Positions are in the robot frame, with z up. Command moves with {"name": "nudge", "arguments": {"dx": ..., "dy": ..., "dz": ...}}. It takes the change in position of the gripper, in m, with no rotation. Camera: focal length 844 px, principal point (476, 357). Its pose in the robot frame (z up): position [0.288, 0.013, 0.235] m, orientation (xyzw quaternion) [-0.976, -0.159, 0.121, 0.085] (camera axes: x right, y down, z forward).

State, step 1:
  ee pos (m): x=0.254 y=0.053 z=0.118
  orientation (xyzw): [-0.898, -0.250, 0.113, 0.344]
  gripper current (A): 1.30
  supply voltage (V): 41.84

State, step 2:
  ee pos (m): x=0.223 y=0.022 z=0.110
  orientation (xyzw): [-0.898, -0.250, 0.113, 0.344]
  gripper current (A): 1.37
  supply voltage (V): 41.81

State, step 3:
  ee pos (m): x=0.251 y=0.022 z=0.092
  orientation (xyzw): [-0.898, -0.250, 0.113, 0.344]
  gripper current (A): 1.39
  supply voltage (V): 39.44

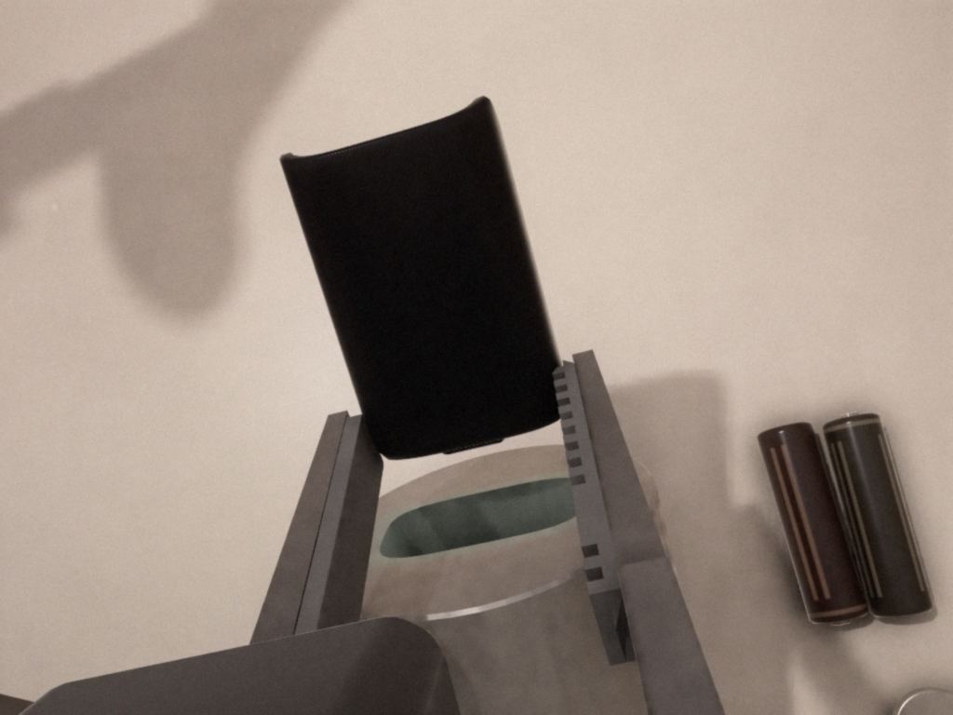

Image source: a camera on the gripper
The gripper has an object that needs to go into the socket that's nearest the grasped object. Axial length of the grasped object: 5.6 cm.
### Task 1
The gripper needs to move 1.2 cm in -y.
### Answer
{"name": "nudge", "arguments": {"dx": 0.000, "dy": -0.012, "dz": 0.000}}
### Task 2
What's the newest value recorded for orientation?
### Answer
[-0.898, -0.250, 0.113, 0.344]
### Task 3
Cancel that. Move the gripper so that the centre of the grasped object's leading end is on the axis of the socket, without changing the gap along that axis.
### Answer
{"name": "nudge", "arguments": {"dx": -0.004, "dy": -0.001, "dz": -0.002}}
